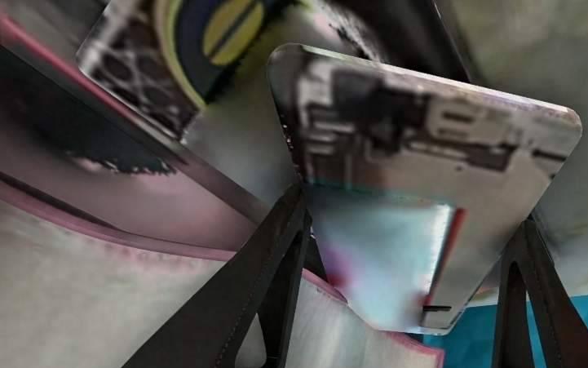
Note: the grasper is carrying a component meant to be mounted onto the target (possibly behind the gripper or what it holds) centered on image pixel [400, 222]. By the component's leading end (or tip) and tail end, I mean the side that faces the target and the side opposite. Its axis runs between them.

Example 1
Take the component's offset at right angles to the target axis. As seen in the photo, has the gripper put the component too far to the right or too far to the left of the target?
It has put it too far to the right.

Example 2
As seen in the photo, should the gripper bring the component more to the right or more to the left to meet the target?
It should bring it more to the left.

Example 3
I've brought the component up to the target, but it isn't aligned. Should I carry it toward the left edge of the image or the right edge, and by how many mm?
The left edge, 1.9 mm

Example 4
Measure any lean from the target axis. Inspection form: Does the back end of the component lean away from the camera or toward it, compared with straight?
The back end leans 4° toward the camera.

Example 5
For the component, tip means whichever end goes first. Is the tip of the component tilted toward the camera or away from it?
away

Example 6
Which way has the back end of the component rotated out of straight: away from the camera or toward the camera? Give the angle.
Toward the camera, 4°

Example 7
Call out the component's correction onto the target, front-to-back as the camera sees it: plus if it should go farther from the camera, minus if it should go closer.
-7.8 mm
